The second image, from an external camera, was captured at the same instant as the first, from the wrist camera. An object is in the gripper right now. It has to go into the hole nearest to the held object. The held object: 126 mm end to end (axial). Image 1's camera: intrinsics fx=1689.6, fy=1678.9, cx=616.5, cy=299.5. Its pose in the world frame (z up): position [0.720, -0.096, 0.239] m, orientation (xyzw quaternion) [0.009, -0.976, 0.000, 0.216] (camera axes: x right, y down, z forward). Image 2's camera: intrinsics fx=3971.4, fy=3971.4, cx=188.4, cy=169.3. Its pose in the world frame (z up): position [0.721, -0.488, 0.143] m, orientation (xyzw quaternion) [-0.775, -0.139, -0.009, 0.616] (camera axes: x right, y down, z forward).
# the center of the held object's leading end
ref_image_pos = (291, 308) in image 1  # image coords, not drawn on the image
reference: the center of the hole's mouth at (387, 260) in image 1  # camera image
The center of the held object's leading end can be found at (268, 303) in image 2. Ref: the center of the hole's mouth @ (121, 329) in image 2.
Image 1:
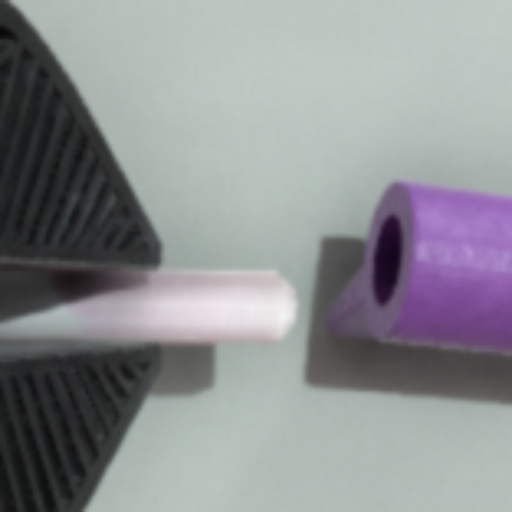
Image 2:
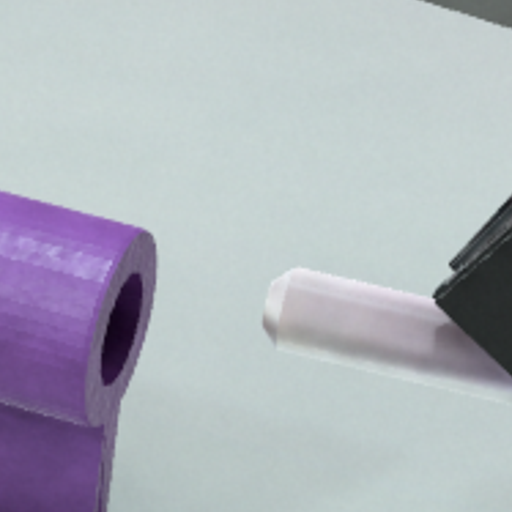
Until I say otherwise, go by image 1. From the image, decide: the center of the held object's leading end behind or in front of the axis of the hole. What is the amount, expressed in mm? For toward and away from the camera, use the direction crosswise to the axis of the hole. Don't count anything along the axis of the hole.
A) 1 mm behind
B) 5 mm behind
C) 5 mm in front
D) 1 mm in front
C
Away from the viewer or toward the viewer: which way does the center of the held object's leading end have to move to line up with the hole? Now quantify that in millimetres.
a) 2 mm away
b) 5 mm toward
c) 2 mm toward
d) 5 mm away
d
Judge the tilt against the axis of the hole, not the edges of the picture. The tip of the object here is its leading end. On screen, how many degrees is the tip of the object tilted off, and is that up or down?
6°, up
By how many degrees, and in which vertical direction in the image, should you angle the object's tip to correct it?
6° down
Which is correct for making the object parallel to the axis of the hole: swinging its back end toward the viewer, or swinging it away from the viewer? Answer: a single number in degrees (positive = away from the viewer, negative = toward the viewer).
1
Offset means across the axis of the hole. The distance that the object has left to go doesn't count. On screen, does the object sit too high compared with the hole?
No
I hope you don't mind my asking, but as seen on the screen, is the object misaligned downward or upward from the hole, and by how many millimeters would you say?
Downward, 8 mm
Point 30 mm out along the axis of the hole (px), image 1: (152, 230)
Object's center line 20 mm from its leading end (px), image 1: (126, 306)
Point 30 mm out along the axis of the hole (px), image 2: (398, 404)
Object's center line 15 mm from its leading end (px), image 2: (409, 336)
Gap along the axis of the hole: 13 mm
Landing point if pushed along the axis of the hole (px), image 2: (152, 272)
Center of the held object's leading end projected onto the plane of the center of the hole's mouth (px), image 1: (391, 319)
